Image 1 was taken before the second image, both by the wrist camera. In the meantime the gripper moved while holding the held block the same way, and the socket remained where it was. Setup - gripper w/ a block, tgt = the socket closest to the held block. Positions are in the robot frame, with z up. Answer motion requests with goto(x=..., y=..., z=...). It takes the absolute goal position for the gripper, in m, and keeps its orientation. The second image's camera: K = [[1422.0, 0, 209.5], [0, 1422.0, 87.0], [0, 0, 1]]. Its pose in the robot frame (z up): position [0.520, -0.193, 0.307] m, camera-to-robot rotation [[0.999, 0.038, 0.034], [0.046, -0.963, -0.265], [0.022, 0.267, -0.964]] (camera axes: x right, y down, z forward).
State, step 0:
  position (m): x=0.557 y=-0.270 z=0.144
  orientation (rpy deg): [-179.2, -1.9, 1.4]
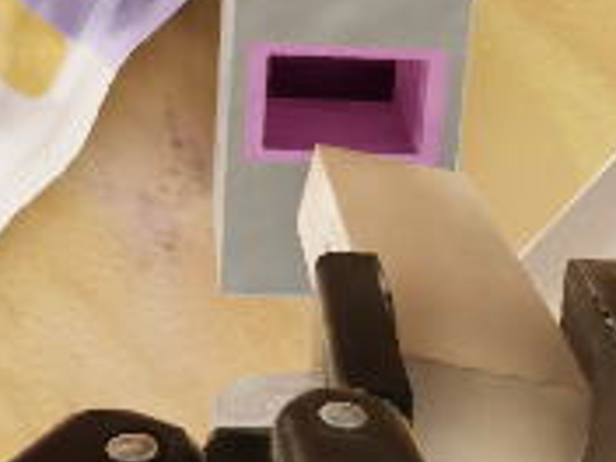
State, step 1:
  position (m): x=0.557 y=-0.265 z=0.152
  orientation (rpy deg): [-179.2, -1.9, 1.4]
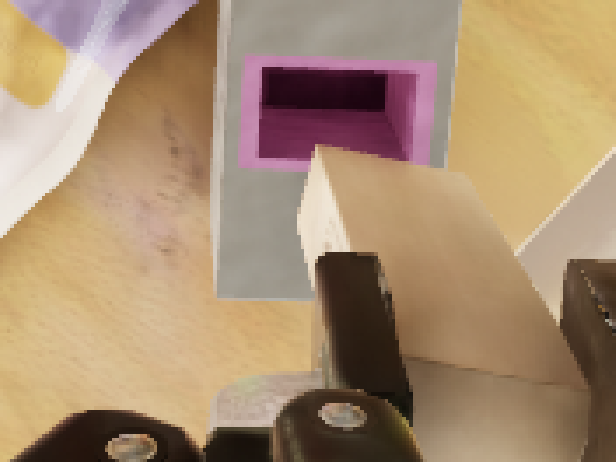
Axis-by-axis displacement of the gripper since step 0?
x=0.000 y=0.005 z=0.008

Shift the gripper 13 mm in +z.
goto(x=0.557, y=-0.265, z=0.165)
